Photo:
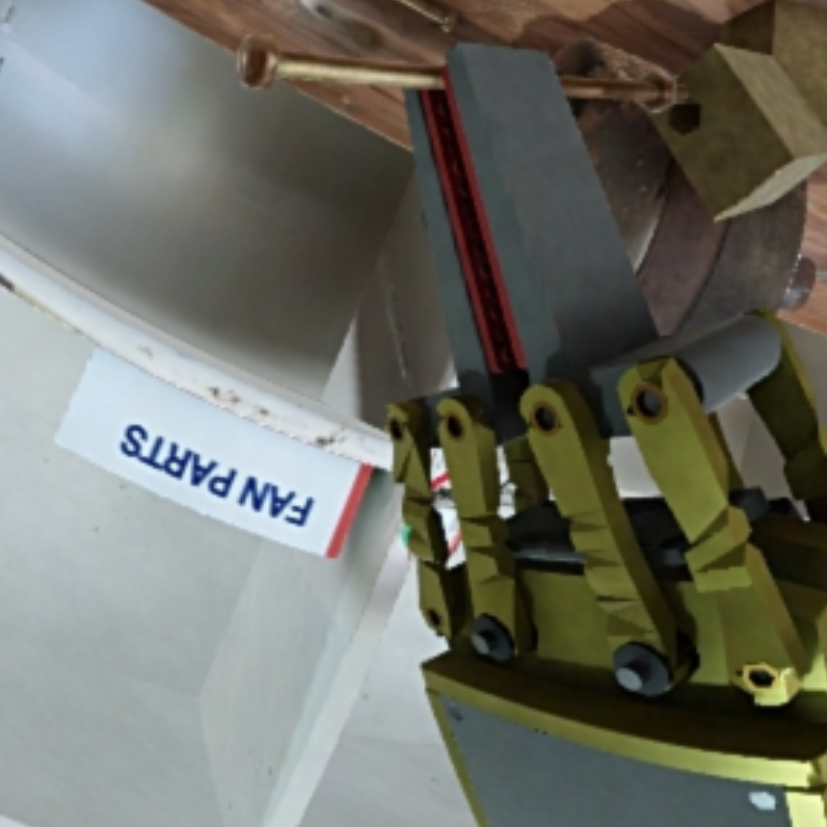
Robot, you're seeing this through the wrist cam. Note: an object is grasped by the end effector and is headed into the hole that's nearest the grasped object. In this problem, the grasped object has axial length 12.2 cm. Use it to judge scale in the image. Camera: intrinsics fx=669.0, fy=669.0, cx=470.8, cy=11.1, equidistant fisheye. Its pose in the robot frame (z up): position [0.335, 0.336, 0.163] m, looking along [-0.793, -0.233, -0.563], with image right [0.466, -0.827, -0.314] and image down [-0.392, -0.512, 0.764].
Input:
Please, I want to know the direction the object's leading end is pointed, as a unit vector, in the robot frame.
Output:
[-0.18, -0.85, -0.50]
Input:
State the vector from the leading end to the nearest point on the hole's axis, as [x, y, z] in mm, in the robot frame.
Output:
[-2.1, -2.6, 5.1]
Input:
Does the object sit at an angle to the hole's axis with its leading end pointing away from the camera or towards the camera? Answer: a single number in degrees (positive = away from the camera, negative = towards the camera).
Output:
-5
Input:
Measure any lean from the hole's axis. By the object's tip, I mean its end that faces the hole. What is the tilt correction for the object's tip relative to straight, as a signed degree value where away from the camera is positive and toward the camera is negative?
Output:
+5°
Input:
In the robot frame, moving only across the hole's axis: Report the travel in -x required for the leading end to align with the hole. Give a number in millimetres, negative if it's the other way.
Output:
+2.1
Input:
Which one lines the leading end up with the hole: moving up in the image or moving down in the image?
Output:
down
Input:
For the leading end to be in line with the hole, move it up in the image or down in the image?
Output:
down
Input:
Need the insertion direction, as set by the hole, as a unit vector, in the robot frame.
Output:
[-0.26, -0.82, -0.51]
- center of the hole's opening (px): (684, 115)
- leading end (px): (682, 93)
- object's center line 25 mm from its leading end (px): (628, 90)
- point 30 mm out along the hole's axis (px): (626, 114)
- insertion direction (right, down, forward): [0.72, 0.13, 0.68]
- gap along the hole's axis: 2.1 mm
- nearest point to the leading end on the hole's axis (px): (680, 115)
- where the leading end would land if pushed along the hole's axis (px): (685, 93)
